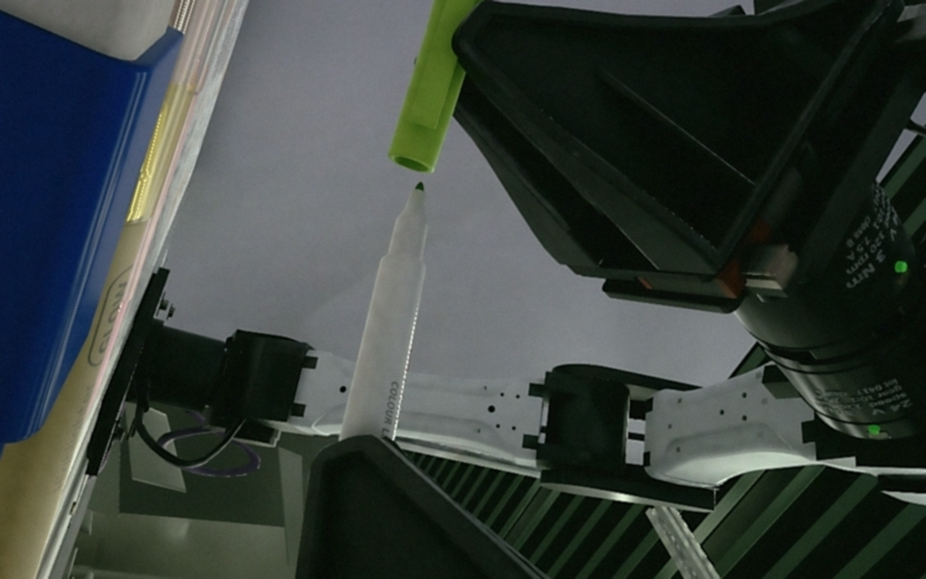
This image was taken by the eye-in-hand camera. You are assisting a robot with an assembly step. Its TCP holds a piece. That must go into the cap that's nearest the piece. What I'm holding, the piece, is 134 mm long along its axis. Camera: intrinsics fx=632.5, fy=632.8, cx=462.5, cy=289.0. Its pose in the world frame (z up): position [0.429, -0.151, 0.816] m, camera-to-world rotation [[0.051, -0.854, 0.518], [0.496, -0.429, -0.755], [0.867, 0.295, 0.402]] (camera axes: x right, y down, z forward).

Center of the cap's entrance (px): (410, 163)
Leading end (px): (421, 182)
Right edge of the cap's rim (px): (428, 169)
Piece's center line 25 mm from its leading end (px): (402, 270)
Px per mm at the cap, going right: 4.4
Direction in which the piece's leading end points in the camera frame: [0.13, -0.86, 0.49]
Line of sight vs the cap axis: 76.8 degrees
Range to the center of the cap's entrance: 14.8 cm
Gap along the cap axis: 2 mm
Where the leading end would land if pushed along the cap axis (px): (423, 174)
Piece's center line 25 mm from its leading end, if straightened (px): (389, 281)
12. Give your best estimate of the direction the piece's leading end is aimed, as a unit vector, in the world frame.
[1.00, 0.07, 0.06]
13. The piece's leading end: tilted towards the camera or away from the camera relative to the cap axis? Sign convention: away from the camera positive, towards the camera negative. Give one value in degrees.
26.3
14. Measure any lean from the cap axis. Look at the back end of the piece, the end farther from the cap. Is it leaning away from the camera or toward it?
Toward it
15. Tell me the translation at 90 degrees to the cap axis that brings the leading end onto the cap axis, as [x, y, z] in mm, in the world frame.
[-2.6, 4.5, -5.3]
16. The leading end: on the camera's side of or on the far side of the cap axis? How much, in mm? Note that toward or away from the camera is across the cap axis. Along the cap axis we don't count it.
7 mm to the far side
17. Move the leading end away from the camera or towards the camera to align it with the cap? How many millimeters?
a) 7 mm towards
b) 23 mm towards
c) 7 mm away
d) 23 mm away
a
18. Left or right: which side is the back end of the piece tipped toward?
Right
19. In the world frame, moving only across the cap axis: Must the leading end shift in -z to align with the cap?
Yes
